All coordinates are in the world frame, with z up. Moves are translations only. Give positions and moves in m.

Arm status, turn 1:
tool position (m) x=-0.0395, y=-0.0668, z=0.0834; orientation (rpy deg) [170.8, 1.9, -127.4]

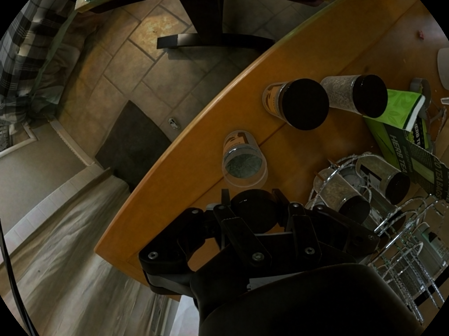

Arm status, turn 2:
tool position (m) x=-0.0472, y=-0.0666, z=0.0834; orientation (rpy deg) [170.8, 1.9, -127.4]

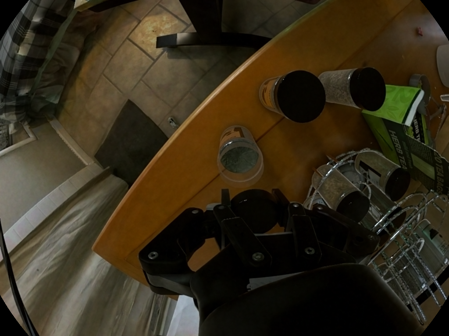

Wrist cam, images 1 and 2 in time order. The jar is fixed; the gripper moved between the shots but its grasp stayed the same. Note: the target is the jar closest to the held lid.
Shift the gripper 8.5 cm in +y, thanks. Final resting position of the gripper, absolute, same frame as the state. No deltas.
x=-0.0472, y=0.0184, z=0.0834

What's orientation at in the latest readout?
[170.8, 1.9, -127.4]
